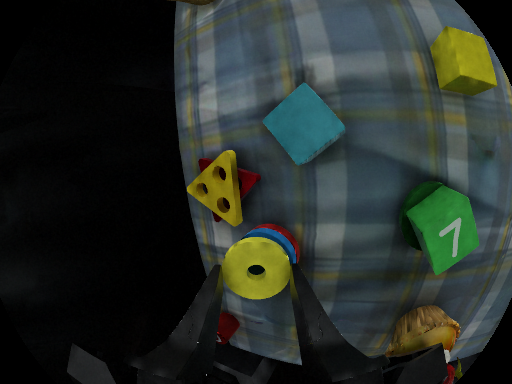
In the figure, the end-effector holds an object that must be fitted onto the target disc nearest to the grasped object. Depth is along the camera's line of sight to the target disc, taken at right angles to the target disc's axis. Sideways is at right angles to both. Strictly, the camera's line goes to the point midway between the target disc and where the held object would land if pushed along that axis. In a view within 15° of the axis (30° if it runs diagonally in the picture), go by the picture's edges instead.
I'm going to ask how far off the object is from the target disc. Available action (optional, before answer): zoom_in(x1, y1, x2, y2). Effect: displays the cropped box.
zoom_in(210, 190, 350, 330)
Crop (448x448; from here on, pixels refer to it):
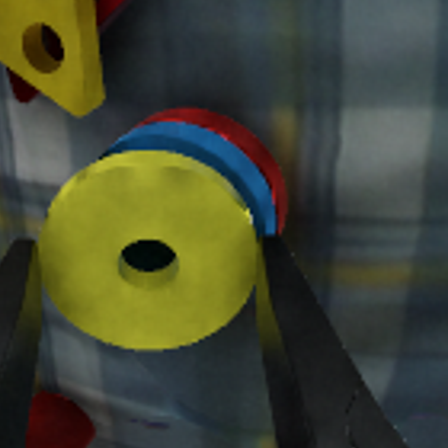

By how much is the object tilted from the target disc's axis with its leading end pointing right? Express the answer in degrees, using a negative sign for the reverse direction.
-17

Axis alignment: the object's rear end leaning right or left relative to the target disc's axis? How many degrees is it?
17° right

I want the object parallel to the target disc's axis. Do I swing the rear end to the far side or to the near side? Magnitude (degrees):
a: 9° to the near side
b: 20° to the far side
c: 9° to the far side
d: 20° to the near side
b
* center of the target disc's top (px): [171, 224]
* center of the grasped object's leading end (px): [148, 246]
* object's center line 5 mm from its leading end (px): [148, 258]
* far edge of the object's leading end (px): [99, 318]
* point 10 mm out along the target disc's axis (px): [151, 247]
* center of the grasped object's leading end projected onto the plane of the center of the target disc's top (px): [170, 221]
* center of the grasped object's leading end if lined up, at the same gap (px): [149, 249]
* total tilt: 26°
